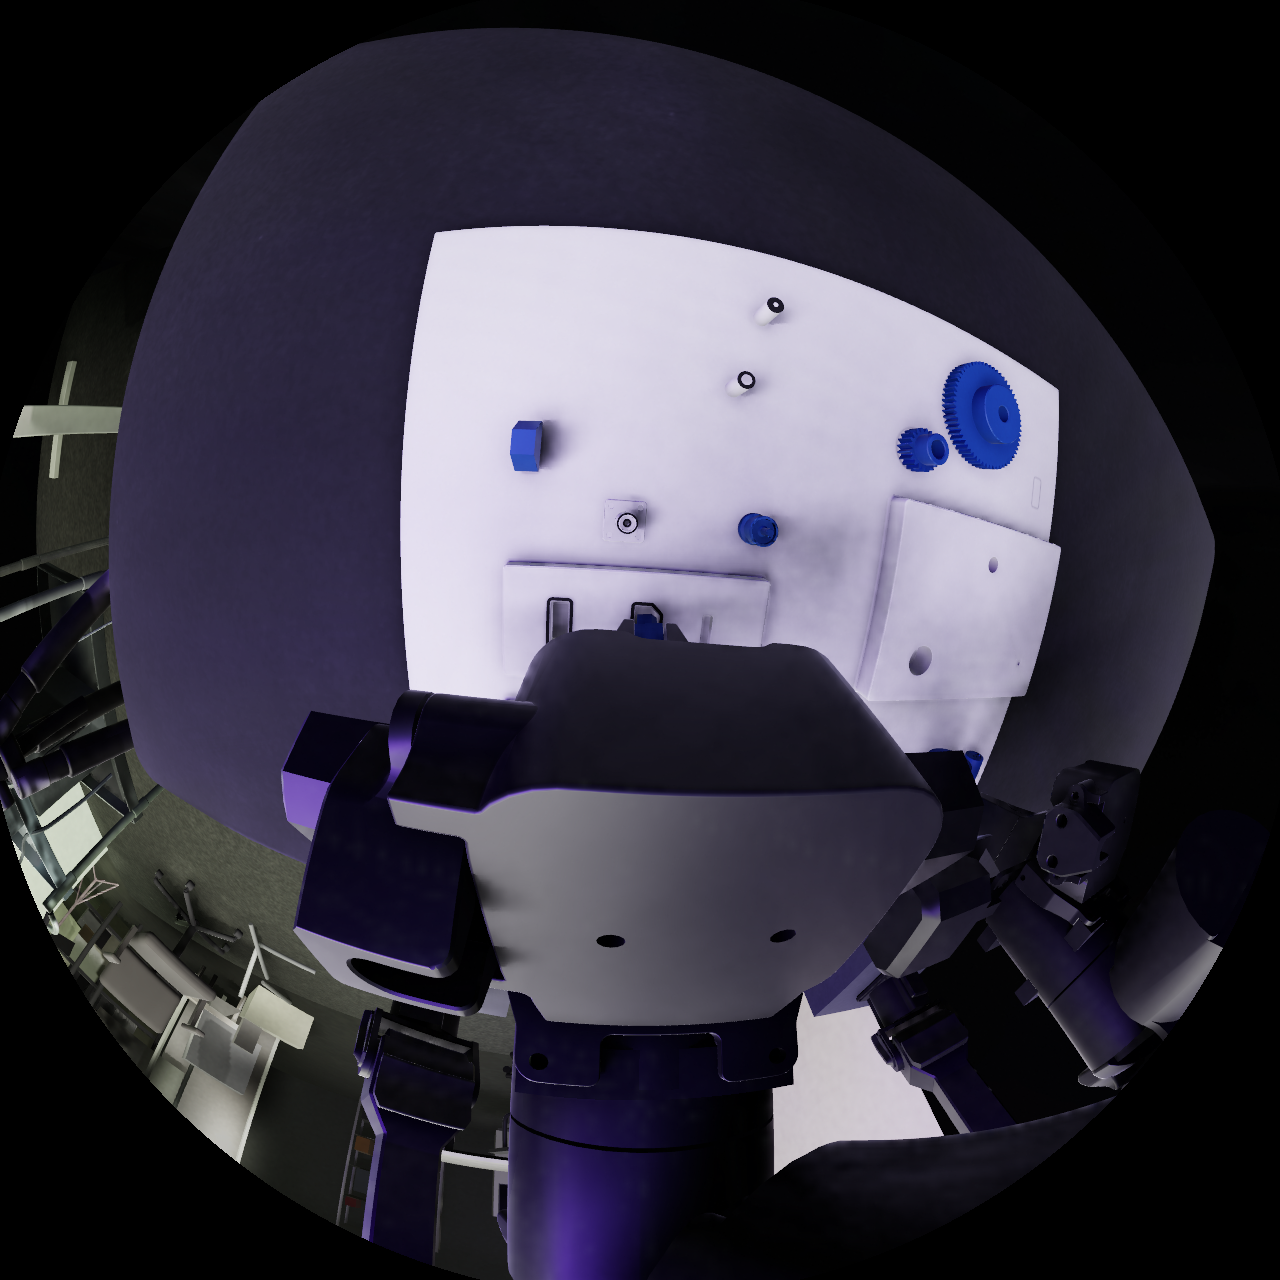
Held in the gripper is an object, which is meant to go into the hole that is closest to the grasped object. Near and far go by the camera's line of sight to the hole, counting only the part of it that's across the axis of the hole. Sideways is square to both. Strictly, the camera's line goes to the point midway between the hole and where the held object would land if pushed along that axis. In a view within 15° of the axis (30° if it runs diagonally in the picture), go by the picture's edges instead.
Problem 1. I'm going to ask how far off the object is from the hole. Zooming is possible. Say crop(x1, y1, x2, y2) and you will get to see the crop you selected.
crop(590, 580, 690, 680)
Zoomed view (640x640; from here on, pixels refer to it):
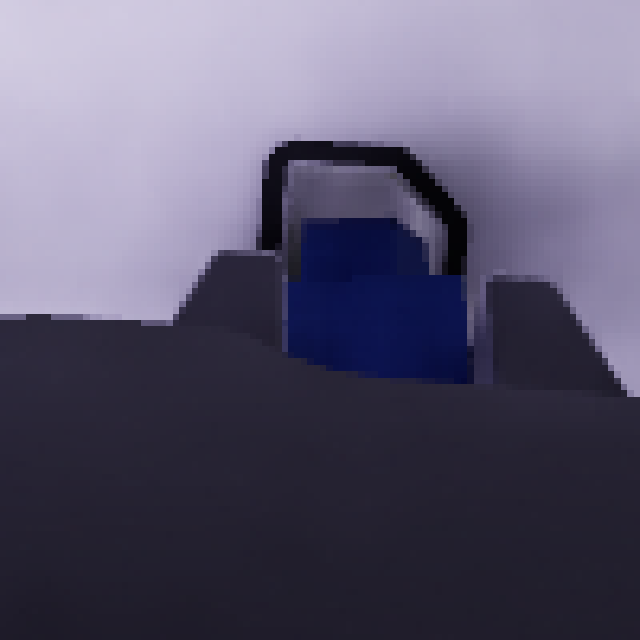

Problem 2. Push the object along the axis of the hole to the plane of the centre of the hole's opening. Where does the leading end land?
(359, 302)

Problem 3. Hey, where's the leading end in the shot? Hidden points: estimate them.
(367, 323)

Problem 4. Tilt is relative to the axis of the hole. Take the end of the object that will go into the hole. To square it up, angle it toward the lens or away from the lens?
Away from the lens

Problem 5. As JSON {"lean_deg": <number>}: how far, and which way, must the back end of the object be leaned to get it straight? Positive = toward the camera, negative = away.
{"lean_deg": 14.9}

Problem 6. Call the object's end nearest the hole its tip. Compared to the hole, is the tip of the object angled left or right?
Right.

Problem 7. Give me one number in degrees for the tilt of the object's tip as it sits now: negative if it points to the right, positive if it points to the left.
-11.3°

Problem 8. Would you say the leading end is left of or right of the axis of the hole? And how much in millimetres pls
Right, 0.2 mm

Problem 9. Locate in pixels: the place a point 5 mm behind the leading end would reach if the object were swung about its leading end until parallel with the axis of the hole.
(377, 346)

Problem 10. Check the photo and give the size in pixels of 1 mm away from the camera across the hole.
14.1

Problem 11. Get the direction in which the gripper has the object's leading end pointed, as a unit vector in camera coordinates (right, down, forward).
[0.00, -0.59, 0.81]

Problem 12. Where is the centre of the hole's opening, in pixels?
(358, 307)

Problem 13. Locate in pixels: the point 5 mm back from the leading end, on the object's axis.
(369, 367)
